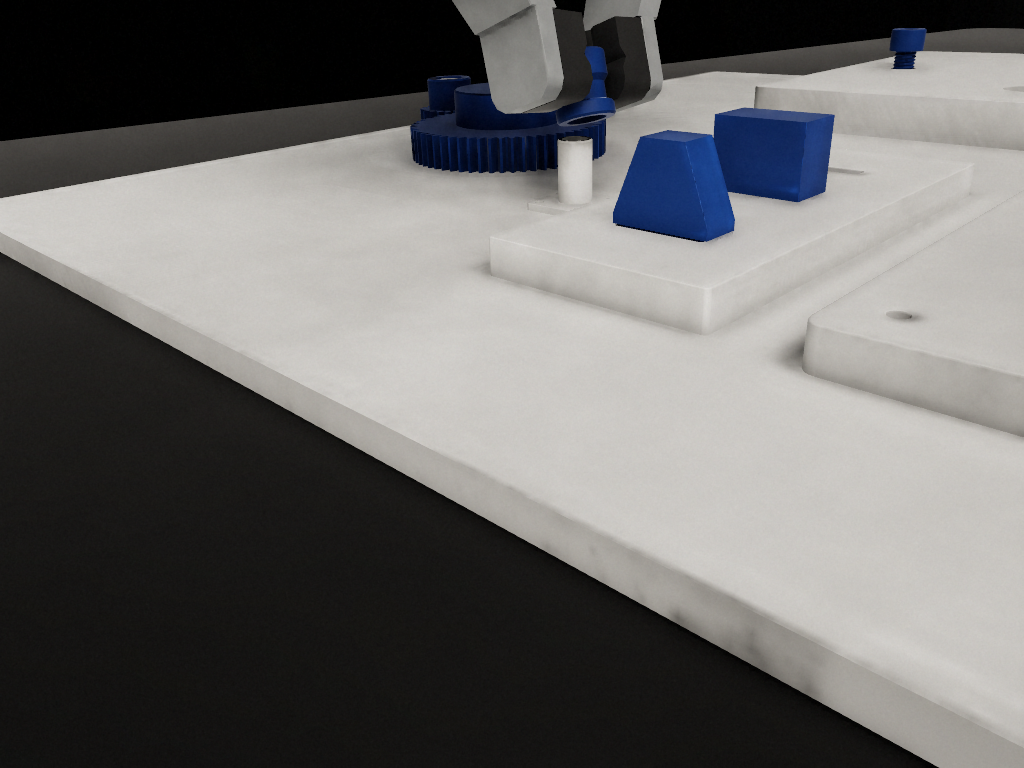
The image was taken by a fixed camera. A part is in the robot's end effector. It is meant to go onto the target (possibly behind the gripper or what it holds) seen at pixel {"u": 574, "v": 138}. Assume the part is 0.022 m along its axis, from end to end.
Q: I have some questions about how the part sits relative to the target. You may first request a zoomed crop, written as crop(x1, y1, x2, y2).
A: crop(540, 70, 660, 190)
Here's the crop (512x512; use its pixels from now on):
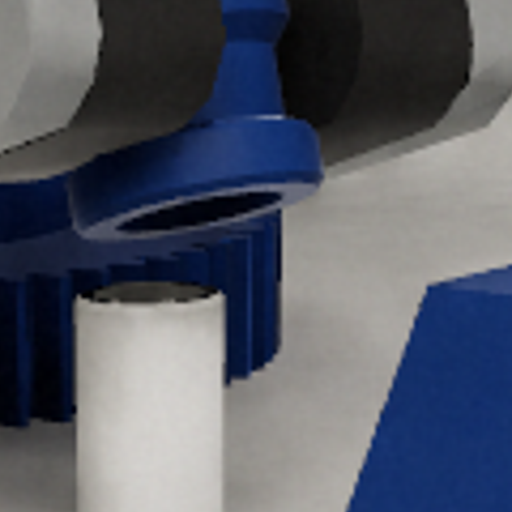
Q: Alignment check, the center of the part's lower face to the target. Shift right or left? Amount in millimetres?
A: Left, 3 mm
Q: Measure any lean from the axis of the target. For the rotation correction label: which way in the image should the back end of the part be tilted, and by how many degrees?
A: Right, 9°
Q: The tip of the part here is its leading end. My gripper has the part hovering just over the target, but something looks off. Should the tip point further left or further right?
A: Further left.
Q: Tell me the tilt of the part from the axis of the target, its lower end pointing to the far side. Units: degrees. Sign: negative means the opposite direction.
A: -17
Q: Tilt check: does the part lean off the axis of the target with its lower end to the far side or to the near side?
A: Near side
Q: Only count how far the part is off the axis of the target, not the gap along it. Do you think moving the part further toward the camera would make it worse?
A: Yes
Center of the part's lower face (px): (199, 212)
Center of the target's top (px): (149, 293)
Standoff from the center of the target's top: 5 mm
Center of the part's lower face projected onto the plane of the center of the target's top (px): (199, 305)
